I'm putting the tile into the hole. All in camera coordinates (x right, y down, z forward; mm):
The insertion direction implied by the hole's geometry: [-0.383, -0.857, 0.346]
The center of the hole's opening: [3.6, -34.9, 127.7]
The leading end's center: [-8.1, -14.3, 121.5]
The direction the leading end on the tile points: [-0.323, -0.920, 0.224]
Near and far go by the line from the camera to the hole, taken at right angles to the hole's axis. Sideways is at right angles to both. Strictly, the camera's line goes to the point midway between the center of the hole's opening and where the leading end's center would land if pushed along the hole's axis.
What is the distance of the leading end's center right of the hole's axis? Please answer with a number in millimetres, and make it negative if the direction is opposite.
-18.9
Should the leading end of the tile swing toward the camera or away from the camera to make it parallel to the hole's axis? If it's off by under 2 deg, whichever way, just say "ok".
away
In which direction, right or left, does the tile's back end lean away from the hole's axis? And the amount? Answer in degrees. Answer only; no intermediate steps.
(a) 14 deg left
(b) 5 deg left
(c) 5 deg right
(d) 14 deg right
b
